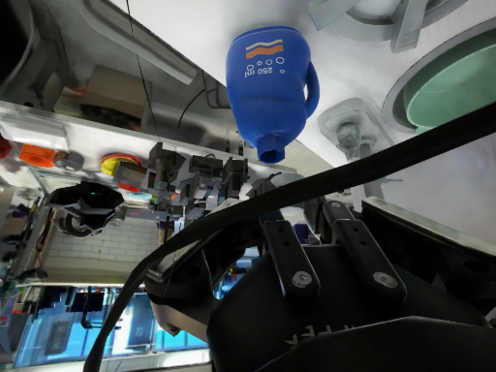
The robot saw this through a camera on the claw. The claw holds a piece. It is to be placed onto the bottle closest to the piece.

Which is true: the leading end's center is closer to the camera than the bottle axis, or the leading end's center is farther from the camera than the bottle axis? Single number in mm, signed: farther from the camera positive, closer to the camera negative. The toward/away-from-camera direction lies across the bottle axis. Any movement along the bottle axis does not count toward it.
13.0
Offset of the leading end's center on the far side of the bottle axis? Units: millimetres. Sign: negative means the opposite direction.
13.0
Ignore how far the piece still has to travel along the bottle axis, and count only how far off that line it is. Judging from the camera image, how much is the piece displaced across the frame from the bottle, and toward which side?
10.2 mm toward the right
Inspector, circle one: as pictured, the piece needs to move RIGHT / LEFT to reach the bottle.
Left
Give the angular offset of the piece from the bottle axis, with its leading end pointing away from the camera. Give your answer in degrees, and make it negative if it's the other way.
0
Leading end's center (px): x=288, y=180
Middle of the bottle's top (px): x=271, y=156
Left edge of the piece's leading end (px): x=270, y=181
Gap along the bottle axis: 12.9 mm
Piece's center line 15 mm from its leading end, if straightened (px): x=290, y=200
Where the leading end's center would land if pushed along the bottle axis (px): x=286, y=164
